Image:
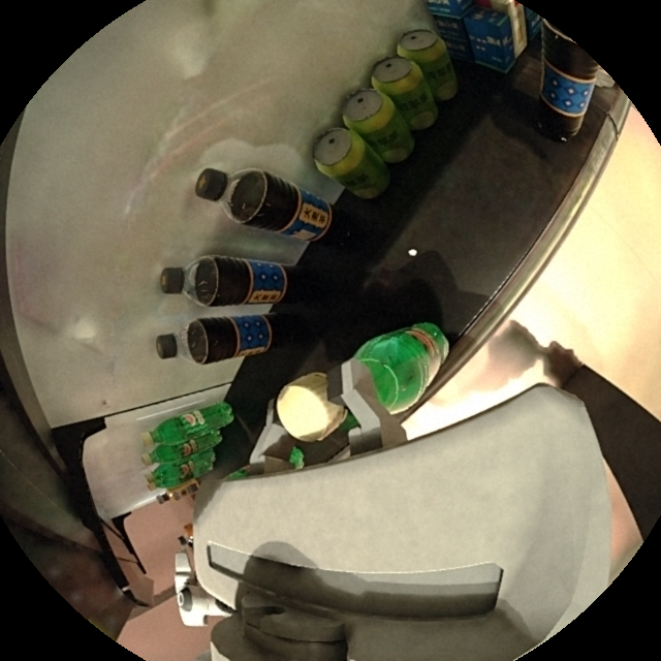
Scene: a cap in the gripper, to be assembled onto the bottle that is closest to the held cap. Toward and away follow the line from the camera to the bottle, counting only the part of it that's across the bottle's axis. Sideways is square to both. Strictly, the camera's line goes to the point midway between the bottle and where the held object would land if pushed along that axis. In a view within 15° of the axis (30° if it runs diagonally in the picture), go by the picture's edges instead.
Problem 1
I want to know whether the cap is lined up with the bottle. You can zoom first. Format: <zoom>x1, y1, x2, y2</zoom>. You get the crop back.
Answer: <zoom>280, 330, 390, 440</zoom>
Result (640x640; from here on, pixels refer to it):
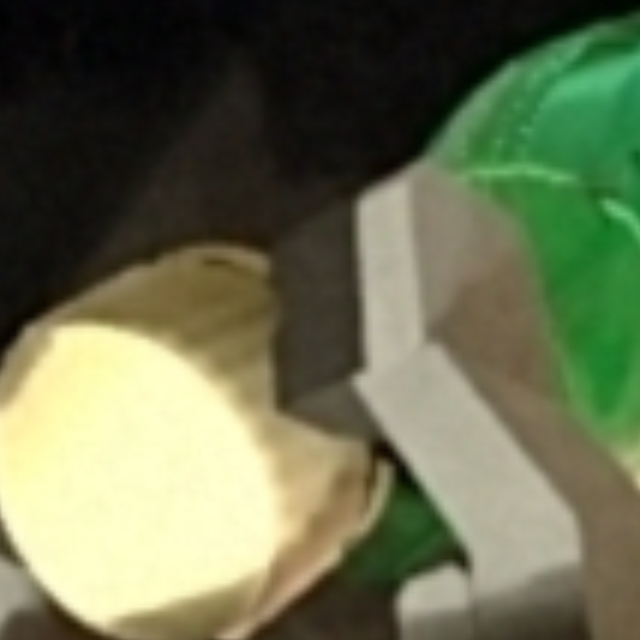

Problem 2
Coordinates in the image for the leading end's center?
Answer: (240, 411)

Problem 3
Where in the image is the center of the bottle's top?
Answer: (337, 459)

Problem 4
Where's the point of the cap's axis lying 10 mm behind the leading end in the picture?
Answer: (177, 453)

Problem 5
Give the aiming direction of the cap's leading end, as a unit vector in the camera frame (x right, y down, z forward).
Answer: [0.50, -0.13, 0.86]

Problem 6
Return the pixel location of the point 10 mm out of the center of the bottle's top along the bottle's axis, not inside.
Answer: (278, 498)

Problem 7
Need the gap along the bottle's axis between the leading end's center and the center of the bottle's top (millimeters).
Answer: 8.7

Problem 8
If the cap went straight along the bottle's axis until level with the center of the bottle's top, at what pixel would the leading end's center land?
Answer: (293, 382)

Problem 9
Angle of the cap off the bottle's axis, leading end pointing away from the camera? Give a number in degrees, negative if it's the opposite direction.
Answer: 1
